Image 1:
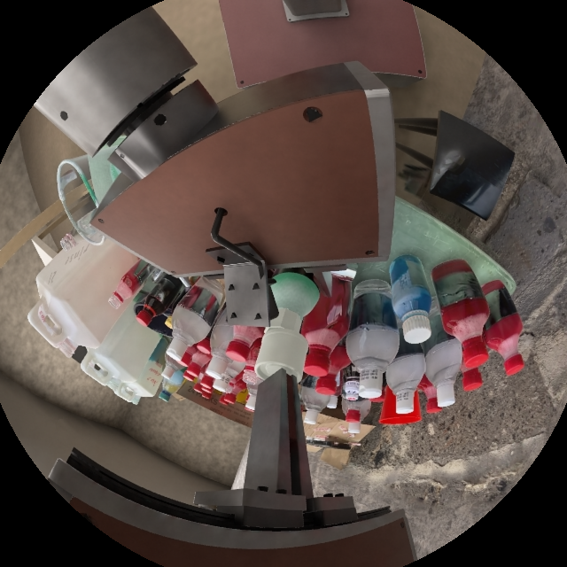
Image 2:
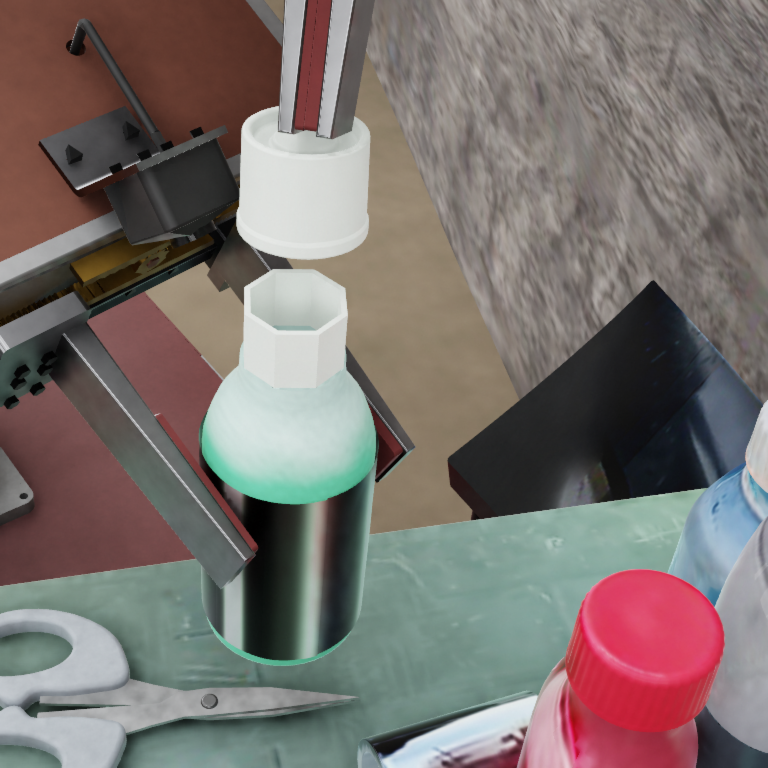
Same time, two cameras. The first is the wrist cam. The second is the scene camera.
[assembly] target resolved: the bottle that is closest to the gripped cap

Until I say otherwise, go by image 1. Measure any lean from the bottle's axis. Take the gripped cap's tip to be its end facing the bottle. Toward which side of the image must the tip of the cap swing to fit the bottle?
Right
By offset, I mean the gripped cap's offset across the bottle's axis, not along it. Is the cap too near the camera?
Yes
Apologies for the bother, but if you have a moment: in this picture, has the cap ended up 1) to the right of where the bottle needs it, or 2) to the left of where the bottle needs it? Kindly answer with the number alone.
1
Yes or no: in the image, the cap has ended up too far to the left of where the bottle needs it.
No
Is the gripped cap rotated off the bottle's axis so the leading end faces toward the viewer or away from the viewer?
Away
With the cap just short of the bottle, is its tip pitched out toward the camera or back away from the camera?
Back away from the camera
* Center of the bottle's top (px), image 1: [280, 335]
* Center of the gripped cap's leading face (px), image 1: [285, 342]
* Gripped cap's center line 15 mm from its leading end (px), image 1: [281, 360]
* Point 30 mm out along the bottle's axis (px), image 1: [268, 371]
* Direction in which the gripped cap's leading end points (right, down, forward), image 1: [0.19, -0.59, 0.79]
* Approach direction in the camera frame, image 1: [0.25, -0.68, 0.69]
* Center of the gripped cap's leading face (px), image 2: [302, 230]
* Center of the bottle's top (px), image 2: [295, 300]
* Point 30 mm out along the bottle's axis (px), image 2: [299, 196]
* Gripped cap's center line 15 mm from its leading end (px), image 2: [304, 173]
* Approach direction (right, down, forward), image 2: [-0.08, 0.73, 0.68]
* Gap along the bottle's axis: 10.7 mm
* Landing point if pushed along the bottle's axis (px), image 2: [300, 266]
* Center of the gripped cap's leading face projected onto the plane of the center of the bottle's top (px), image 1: [289, 329]
